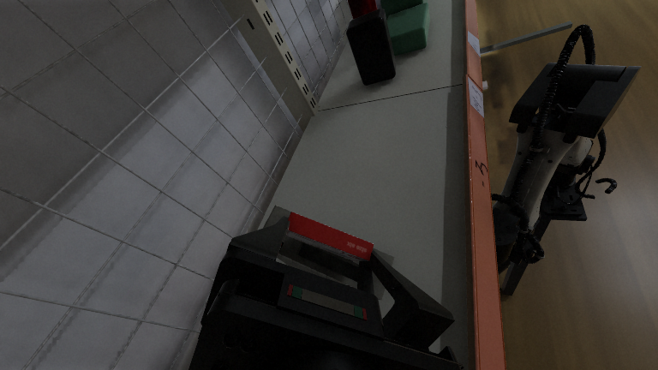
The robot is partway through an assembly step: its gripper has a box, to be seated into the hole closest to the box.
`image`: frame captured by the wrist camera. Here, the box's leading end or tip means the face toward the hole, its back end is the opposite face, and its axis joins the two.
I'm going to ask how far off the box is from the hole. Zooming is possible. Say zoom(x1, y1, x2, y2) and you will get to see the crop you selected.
zoom(250, 160, 430, 340)
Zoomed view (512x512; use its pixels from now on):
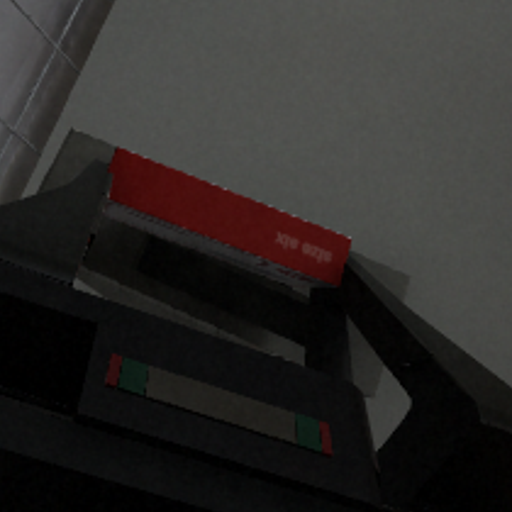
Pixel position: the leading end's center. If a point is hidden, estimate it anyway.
(199, 228)
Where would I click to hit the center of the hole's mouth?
(239, 291)
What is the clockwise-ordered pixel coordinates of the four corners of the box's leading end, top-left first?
(104, 168), (303, 245), (291, 287), (87, 209)
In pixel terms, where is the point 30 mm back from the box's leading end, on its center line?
(223, 219)
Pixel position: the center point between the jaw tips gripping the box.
(214, 225)
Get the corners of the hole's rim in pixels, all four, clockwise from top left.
(149, 225), (349, 314), (334, 360), (130, 268)
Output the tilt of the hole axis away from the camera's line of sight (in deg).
6 deg
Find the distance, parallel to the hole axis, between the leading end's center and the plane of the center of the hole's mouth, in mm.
Unclear from nearly end-on: roughly 0 to 23 mm. A side view would settle it.
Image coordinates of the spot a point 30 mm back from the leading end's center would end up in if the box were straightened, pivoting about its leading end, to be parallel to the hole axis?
(204, 211)
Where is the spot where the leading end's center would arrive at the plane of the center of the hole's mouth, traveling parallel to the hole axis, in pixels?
(198, 231)
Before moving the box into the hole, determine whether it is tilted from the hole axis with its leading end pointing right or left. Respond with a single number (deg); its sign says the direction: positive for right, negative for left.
-10
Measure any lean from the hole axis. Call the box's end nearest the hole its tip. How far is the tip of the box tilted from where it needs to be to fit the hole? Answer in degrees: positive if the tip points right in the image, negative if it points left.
-10°
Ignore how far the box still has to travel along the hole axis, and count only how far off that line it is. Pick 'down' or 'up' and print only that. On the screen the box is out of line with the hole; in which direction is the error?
up
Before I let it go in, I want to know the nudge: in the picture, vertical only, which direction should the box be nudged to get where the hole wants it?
Down
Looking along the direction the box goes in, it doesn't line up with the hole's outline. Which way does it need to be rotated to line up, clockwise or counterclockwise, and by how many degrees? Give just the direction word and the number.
clockwise 4
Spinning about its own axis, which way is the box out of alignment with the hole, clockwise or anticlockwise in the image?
It's out anticlockwise.
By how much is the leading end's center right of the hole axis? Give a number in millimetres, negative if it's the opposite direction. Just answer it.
-12.8
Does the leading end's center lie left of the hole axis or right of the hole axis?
left
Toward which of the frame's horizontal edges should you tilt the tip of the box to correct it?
Toward the bottom edge
